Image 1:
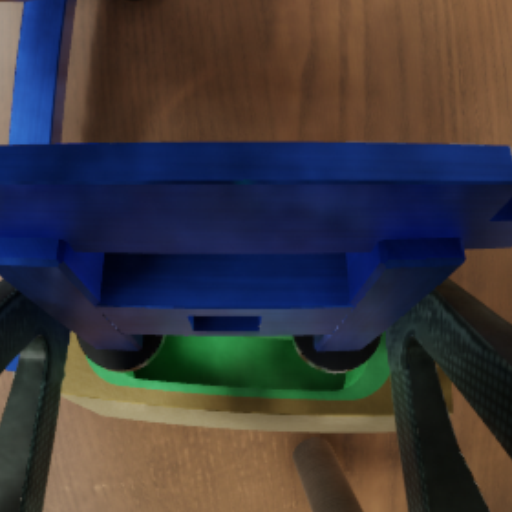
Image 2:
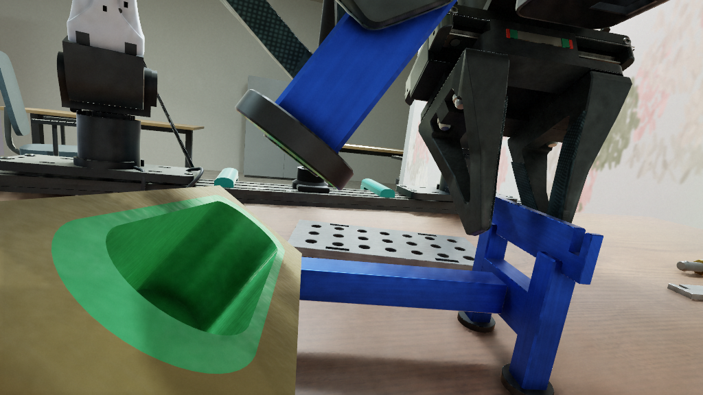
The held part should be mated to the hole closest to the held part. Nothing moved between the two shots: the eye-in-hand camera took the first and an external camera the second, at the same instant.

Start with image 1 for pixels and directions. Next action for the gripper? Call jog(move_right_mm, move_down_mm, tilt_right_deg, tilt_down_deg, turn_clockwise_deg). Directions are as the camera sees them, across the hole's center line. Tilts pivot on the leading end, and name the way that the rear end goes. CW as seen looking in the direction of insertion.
jog(2.1, -2.9, -1, -4, 4)
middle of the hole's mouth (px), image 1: (237, 345)
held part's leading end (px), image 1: (228, 330)
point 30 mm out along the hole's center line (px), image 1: (236, 314)
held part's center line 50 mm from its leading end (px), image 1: (223, 262)
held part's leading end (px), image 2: (290, 155)
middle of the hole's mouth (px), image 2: (227, 242)
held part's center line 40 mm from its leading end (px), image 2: (388, 30)
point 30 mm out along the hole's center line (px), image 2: (310, 150)
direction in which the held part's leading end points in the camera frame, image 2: [-0.61, 0.79, -0.03]
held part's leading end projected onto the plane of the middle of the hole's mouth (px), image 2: (219, 233)
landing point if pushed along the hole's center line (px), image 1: (230, 354)
